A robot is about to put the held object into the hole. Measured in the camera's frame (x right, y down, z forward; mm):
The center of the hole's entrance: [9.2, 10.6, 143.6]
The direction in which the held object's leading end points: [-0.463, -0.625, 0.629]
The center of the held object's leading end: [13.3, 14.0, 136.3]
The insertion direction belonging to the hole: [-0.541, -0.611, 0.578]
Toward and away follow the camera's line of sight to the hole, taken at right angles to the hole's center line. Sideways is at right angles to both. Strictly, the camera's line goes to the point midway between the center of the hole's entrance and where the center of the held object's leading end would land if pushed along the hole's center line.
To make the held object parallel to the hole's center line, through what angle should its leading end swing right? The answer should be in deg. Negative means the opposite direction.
-4

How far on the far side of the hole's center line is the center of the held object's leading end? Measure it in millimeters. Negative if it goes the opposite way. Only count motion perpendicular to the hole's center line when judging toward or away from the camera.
-3

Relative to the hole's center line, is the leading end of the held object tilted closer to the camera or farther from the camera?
farther
